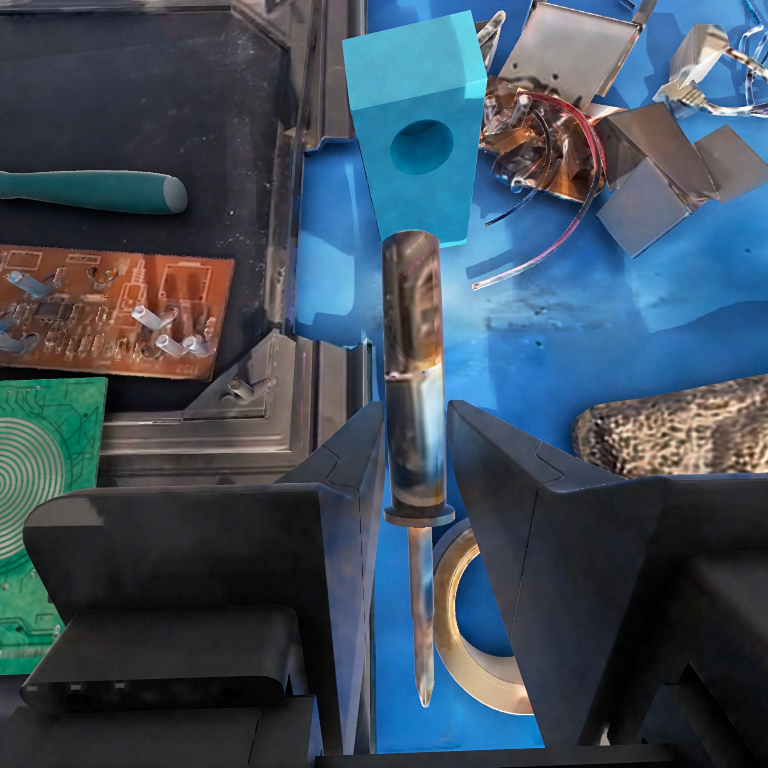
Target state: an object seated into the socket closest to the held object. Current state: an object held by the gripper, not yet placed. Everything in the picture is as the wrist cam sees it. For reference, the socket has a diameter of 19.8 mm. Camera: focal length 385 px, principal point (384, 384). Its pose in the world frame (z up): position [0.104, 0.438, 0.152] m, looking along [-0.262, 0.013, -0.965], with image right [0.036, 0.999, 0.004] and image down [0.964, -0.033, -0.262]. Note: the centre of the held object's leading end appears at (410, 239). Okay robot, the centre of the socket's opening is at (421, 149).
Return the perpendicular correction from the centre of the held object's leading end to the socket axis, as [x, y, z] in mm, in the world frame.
[-0.6, 7.2, 3.4]

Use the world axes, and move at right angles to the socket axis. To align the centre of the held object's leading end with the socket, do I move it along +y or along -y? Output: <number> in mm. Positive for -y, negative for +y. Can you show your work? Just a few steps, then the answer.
Move right ≈ 7.7 mm, along [-0.08, 0.98, 0.20]
Move to the far side ≈ -1.8 mm, along [-0.02, 0.20, -0.98]
y: 7.7 × 0.98 + -1.8 × 0.2 = 7.2 mm
So: -7.2

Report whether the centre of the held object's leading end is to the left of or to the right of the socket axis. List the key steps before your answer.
Leading end at (410, 239), socket at (421, 149)
Gap along the axis ≈ 29.0 mm
Pushed straight in, it lands at (397, 160)
Its miss has a component of 25.2 px left
Scale that way ≈ 3.26 px/mm
Offset = 25.2 / 3.26 = 7.7 mm
So: Left

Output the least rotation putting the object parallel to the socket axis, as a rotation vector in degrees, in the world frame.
[1, -11, 5]

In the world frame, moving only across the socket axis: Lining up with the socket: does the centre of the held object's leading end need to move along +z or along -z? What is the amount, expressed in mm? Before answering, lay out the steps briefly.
Move right ≈ 7.7 mm, along [-0.08, 0.98, 0.20]
Move to the far side ≈ -1.8 mm, along [-0.02, 0.20, -0.98]
z: 7.7 × 0.2 + -1.8 × -0.98 = 3.3 mm
So: 3.3 mm +z

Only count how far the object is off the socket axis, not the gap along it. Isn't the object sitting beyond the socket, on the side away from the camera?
Yes

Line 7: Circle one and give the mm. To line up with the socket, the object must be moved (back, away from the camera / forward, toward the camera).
Forward, toward the camera, 1.8 mm

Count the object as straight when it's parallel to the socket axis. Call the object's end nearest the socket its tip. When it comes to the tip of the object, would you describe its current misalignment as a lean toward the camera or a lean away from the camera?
Toward

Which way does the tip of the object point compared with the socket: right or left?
Right

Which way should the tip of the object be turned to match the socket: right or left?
Left
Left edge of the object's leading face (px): (381, 242)
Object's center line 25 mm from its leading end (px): (412, 322)
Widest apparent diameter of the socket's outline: 67 px
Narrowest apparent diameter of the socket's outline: 52 px
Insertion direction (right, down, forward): [-0.12, -0.96, 0.26]
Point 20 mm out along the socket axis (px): (431, 203)
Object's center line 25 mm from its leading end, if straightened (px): (422, 316)
